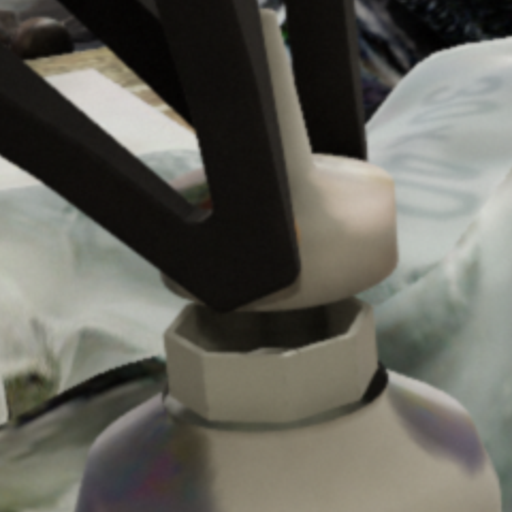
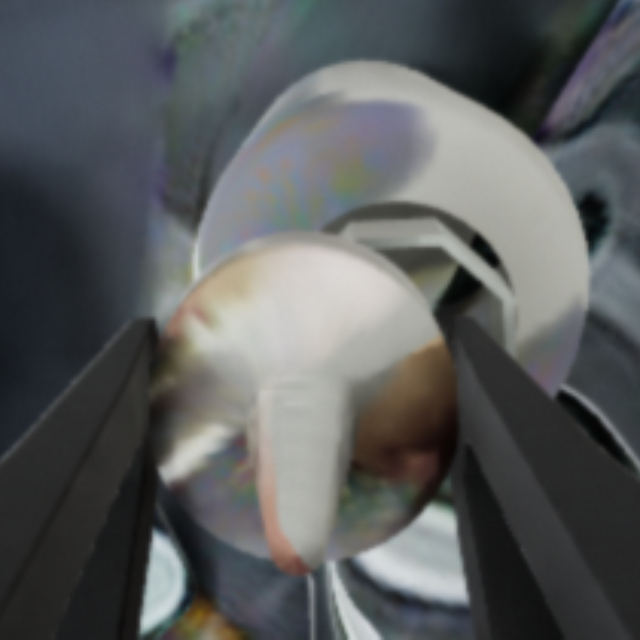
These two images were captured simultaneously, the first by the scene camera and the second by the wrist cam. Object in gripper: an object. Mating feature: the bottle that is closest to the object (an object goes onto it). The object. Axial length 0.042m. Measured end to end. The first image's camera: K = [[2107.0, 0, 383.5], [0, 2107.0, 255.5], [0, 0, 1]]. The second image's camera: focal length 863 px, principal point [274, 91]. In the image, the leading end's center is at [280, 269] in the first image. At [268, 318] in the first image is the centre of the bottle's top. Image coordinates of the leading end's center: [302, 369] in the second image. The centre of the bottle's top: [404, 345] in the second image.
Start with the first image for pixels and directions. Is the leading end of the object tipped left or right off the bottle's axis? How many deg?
1° left
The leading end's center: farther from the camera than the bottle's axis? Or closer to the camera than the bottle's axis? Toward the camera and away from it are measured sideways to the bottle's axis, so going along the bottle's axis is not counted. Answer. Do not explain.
farther
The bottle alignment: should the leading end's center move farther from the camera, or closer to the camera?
closer
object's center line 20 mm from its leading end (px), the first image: [270, 146]
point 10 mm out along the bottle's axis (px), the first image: [261, 256]
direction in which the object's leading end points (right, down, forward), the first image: [0.05, 0.93, 0.35]
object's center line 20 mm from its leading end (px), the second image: [300, 437]
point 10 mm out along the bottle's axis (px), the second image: [412, 376]
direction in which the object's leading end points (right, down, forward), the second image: [0.04, -0.05, 1.00]
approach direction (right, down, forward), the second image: [0.06, -0.08, 1.00]
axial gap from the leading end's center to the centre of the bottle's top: 2.8 mm
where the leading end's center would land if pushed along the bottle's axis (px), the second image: [303, 360]
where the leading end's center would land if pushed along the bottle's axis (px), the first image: [281, 286]
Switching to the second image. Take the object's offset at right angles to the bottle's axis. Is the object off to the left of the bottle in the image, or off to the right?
It's off to the left.
